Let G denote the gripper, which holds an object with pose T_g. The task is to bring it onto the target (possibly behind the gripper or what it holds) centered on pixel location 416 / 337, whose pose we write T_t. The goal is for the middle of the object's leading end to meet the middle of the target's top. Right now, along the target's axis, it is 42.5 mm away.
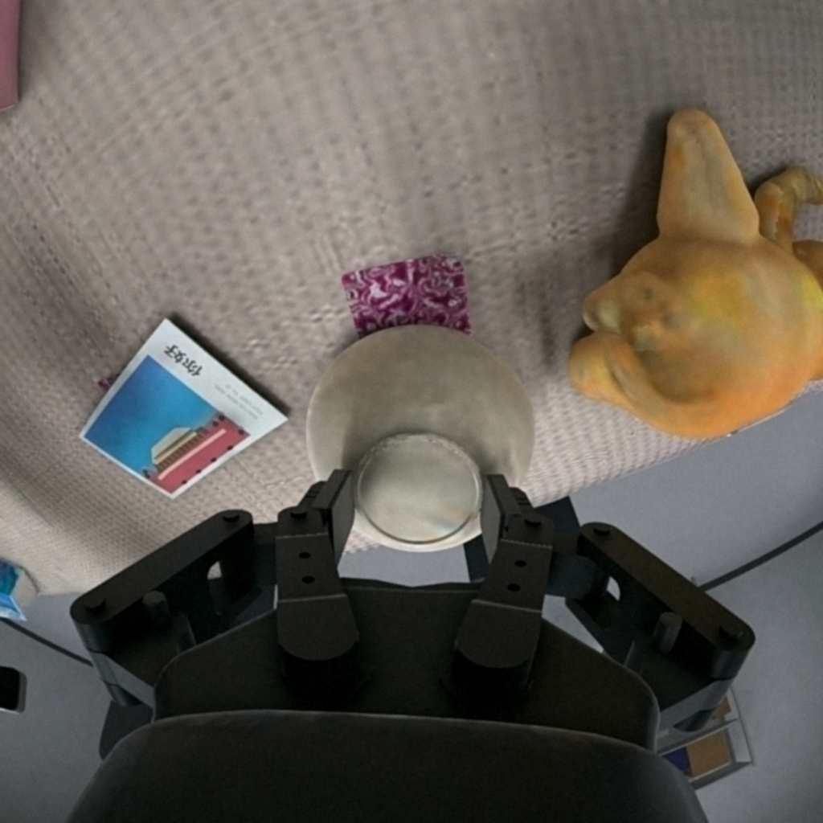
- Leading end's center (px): (420, 439)
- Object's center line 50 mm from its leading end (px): (418, 484)
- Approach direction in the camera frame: [-0.09, -0.68, 0.73]
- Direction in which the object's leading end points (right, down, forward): [0.04, -0.29, 0.96]
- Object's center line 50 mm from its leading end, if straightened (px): (432, 524)
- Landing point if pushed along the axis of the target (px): (412, 385)
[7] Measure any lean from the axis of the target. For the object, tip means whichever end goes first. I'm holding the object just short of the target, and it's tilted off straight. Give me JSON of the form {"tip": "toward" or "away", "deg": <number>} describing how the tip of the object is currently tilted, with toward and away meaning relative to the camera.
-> {"tip": "away", "deg": 27}
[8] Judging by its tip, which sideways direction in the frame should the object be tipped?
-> Left
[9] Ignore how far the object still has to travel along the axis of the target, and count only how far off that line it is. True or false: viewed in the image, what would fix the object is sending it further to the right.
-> True
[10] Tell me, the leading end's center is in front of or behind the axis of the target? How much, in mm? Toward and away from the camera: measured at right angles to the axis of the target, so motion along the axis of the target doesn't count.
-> Behind, 32 mm
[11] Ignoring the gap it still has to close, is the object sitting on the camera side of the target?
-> No
